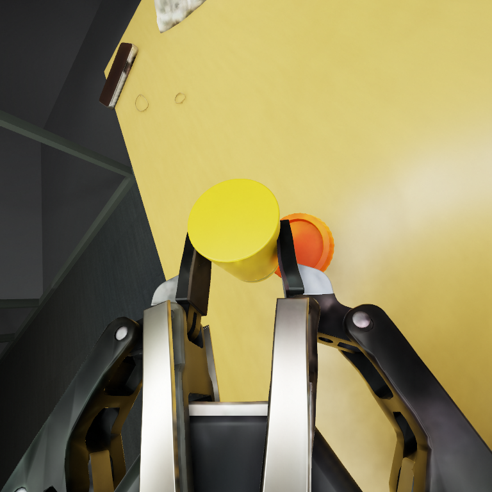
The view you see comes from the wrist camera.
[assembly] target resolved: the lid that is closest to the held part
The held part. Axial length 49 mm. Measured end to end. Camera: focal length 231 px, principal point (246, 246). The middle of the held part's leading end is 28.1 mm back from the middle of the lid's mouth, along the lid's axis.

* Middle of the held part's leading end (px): (253, 256)
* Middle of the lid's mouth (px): (294, 246)
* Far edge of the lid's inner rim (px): (270, 240)
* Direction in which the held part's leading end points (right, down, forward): [0.23, 0.39, 0.89]
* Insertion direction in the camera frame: [0.58, 0.16, 0.80]
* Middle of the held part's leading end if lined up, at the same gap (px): (275, 239)

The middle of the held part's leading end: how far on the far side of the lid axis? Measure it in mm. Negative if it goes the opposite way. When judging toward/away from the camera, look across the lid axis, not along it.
11.4

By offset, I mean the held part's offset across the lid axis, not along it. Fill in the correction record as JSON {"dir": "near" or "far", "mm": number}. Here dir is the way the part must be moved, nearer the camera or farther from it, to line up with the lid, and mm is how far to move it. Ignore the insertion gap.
{"dir": "near", "mm": 11.4}

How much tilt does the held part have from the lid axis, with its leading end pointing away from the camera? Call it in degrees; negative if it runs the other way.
17
